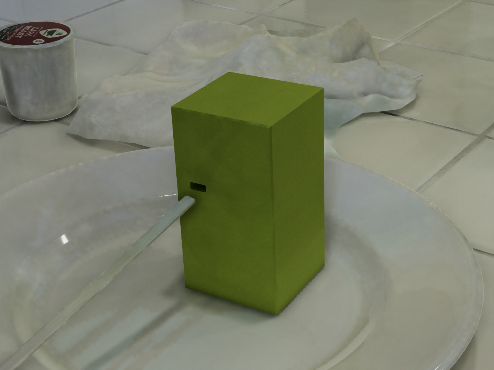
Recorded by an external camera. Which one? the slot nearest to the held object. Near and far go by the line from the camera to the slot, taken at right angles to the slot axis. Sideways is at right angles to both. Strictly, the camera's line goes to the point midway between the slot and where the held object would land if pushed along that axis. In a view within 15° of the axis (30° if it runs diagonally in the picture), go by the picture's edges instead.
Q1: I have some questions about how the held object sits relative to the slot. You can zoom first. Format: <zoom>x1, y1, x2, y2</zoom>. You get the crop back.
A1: <zoom>130, 150, 230, 250</zoom>
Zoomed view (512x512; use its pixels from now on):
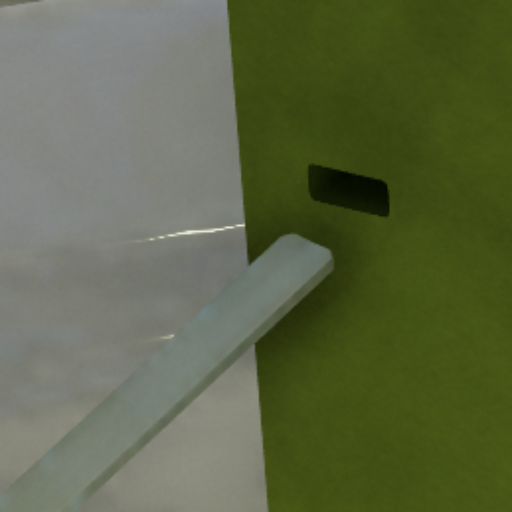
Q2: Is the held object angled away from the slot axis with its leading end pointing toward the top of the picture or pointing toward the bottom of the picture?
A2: up
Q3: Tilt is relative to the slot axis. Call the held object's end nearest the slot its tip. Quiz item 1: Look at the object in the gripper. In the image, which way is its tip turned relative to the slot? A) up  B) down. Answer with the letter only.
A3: A
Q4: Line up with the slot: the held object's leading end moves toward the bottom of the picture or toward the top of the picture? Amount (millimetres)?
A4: up, 1.8 mm
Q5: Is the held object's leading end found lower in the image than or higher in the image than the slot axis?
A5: lower
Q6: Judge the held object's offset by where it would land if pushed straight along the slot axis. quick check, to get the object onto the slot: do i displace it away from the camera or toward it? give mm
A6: toward the camera, 2.4 mm
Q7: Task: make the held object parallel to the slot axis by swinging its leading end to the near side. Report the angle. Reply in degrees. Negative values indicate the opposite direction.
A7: -16
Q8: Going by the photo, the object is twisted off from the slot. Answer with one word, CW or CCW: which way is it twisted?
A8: CW
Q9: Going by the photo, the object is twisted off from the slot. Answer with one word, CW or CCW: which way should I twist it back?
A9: CCW
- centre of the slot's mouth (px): [348, 190]
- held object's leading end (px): [312, 248]
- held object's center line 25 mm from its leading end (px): [81, 458]
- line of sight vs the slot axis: 43°
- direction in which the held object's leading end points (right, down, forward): [0.61, -0.57, 0.55]
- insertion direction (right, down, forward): [0.51, -0.41, 0.76]
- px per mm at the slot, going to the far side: 10.2
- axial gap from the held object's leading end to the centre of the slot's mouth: 4.0 mm
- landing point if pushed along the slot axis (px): [343, 224]
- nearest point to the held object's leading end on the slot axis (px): [317, 213]
